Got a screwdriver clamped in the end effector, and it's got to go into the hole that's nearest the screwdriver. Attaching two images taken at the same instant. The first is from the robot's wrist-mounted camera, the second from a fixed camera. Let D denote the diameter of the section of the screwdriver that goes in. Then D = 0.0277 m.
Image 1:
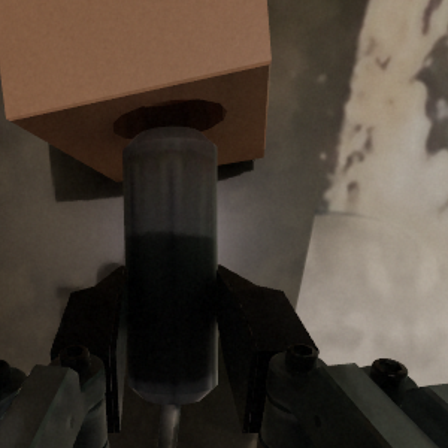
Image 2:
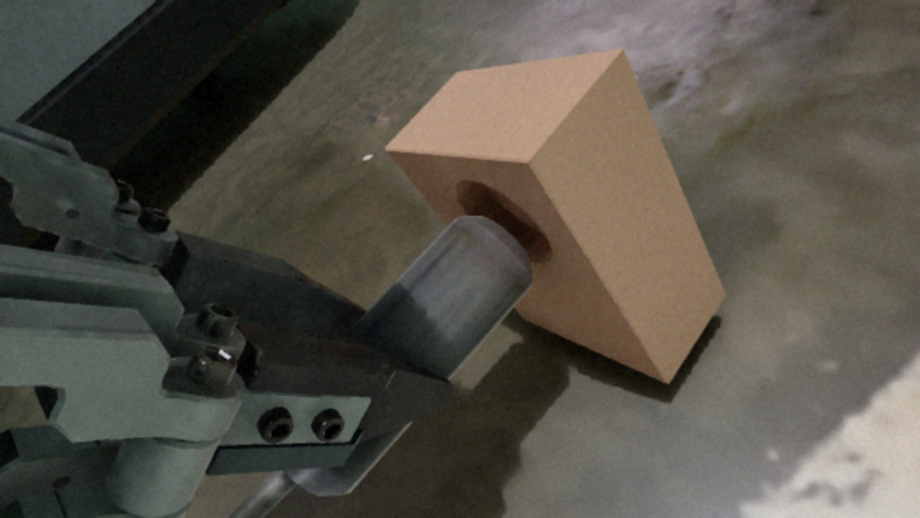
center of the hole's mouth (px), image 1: (168, 122)
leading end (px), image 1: (169, 135)
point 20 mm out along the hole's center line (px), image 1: (175, 195)
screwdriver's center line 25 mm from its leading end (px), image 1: (169, 223)
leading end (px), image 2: (504, 241)
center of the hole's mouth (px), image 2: (502, 223)
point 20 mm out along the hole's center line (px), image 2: (455, 280)
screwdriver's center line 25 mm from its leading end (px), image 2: (441, 308)
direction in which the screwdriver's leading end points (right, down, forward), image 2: [0.68, -0.71, 0.17]
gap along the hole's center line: 2 mm
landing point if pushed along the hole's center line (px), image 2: (509, 235)
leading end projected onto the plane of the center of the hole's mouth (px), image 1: (169, 128)
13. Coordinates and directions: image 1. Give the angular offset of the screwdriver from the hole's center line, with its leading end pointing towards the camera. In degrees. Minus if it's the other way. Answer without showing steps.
1
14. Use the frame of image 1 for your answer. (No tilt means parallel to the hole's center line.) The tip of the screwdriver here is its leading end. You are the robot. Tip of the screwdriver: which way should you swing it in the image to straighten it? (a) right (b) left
b
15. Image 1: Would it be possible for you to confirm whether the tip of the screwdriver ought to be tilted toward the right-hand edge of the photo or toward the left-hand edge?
It ought to be tilted toward the left-hand edge.
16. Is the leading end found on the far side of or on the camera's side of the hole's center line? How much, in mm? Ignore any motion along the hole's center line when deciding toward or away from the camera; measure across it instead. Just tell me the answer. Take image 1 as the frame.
5 mm to the far side
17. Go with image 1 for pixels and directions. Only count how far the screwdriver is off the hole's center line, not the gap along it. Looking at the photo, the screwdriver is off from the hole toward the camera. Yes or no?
No
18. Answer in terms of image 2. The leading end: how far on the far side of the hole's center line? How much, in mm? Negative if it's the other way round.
4
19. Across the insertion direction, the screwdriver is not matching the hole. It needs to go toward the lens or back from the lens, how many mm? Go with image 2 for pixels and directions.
Toward the lens, 4 mm.
